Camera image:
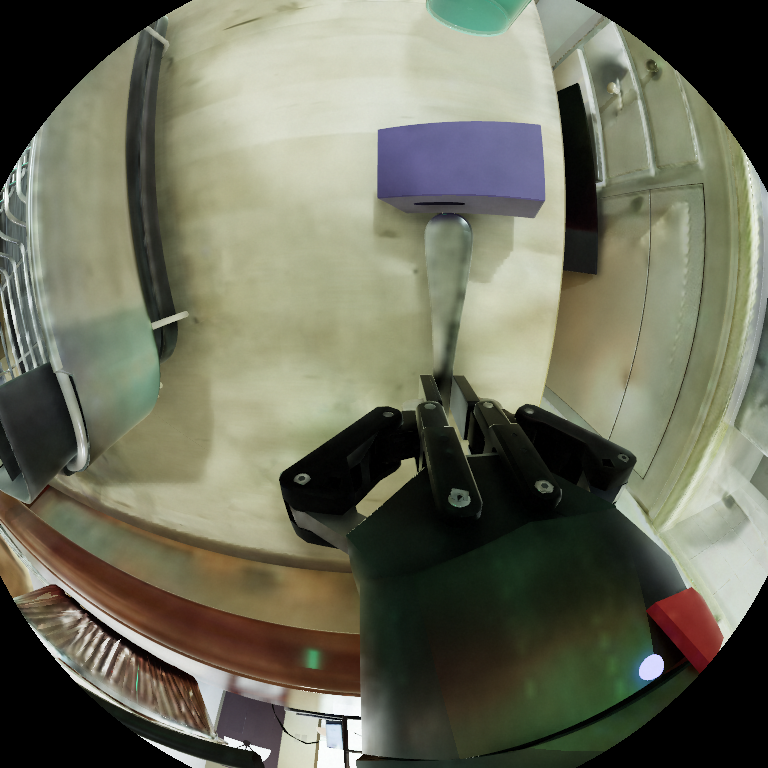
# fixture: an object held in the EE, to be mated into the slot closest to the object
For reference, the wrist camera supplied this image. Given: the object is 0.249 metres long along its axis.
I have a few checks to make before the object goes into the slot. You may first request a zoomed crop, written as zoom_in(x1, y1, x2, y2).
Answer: zoom_in(330, 180, 550, 400)
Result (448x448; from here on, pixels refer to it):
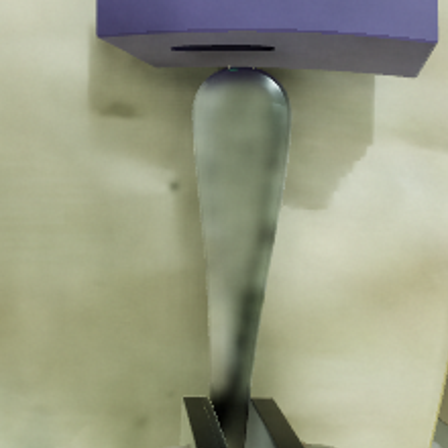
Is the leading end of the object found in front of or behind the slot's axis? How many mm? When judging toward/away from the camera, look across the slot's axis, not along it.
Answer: Unclear from this view: probably between 1.0 mm in front and 9.0 mm behind. A closer look or another angle would help.
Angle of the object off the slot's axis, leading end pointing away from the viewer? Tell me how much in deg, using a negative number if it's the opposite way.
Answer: -1.8
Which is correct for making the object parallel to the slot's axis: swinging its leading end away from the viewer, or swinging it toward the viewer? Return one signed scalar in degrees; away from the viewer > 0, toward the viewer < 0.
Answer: +1.8
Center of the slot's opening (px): (221, 48)
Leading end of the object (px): (241, 66)
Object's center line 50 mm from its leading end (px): (237, 259)
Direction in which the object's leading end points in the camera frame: [-0.01, -0.91, -0.41]
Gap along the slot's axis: 3.9 mm
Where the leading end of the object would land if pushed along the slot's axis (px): (242, 52)
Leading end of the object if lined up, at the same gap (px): (221, 62)
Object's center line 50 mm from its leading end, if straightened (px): (236, 260)
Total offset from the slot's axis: 6.4 mm
